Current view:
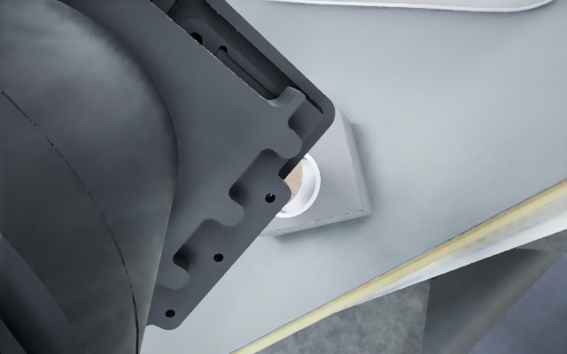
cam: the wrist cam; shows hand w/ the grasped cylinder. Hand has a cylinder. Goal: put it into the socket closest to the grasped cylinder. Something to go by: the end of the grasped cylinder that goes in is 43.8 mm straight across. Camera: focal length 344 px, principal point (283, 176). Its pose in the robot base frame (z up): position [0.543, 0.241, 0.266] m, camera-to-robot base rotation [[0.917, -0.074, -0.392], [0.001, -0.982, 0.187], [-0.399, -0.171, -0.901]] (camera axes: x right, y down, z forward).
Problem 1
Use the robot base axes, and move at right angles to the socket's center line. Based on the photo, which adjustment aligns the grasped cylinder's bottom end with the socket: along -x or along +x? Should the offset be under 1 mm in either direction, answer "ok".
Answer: -x

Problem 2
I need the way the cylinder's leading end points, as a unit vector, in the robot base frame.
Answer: [0.01, -0.02, -1.00]

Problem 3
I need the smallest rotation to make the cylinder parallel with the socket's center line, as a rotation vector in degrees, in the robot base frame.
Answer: [1, 1, 0]

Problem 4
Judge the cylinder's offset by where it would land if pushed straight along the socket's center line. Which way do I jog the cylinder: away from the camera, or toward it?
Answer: away

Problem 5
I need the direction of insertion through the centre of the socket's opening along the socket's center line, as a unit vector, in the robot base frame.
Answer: [0.00, 0.00, -1.00]

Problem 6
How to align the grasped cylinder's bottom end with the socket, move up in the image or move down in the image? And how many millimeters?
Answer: 0 mm

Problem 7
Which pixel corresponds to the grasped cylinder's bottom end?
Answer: (272, 176)

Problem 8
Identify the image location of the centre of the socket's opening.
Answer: (286, 182)

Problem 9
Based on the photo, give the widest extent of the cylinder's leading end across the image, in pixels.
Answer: 66 px

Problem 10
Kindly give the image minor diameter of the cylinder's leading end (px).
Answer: 58 px

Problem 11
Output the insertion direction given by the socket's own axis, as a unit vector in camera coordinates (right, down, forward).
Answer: [0.40, 0.17, 0.90]

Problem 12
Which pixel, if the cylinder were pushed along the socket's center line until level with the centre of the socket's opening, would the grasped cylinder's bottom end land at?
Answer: (289, 183)
